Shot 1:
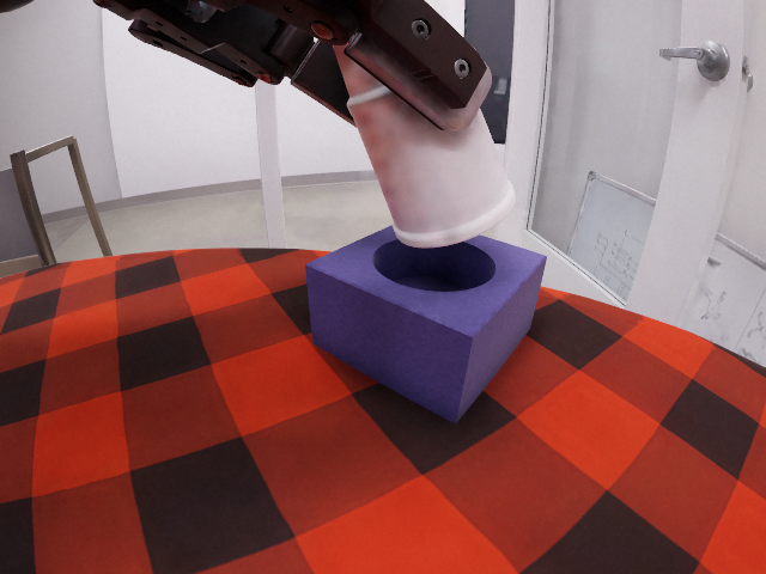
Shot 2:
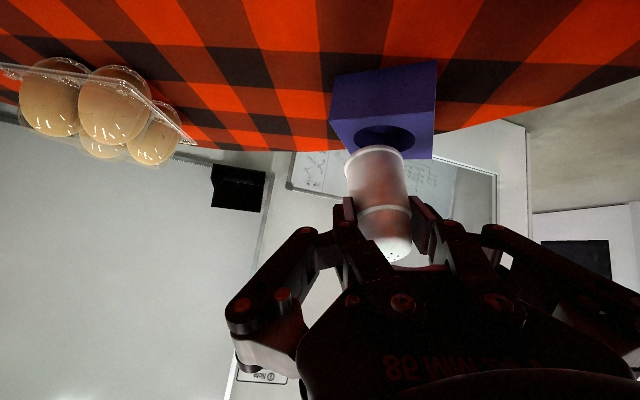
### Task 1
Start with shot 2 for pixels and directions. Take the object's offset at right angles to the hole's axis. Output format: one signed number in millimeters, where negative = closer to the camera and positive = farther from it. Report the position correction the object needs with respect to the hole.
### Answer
-3

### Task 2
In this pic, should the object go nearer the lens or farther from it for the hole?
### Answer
Nearer

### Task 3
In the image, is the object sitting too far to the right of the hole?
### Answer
No

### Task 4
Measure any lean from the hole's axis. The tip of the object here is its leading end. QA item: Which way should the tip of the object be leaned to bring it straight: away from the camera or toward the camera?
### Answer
The tip should be leaned 22° toward the camera.

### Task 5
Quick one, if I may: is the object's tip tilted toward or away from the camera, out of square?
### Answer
Away

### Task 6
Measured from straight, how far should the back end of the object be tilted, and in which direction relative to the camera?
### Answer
22°, away from the camera

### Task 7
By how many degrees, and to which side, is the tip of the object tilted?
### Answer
12° to the left
